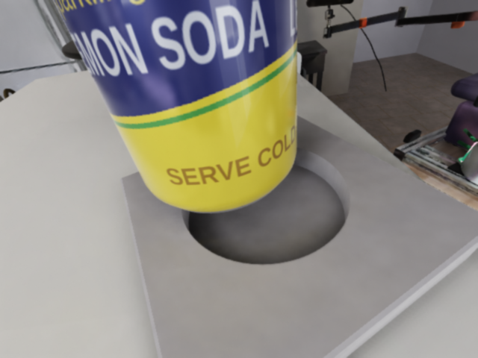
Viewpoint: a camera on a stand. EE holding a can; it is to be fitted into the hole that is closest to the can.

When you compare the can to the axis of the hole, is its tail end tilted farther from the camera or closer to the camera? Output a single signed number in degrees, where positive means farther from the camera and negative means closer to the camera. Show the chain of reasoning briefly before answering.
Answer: If it were straight, the can would be seen about 52° from end-on
It's seen about 56° from end-on
Its tail end leans 56 - 52 = 4° farther from the camera, so its bottom points closer to the camera
So: 4
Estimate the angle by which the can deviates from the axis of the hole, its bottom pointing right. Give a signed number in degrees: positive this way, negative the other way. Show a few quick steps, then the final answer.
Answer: Bottom at [223, 169]
50 mm back along its center line: [190, 26]
If it were straight, that would be at [192, 27]
The difference has a component of 3.0 px left
At about 3.6 px/mm, that's 3.0 / 3.6 = 0.8 mm
Its tail end leans asin(0.8 / 50) = 1° that way, so its bottom points right
So: 1
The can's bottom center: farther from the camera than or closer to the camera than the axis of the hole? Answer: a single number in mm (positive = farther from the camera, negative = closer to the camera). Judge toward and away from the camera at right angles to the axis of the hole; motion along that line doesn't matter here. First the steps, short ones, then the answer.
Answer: Bottom at [223, 169], hole at [261, 188]
Gap along the axis ≈ 4.3 mm
Pushed straight in, it lands at [224, 177]
Its miss has a component of 16.8 px farther from the camera
Scale that way ≈ 1.64 px/mm
Offset = 16.8 / 1.64 = 10.2 mm
So: 10.2
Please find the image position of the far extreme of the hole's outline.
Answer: [251, 145]
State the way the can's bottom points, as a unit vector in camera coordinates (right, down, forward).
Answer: [0.15, 0.78, 0.60]
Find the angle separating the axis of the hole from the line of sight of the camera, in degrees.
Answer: 46 degrees
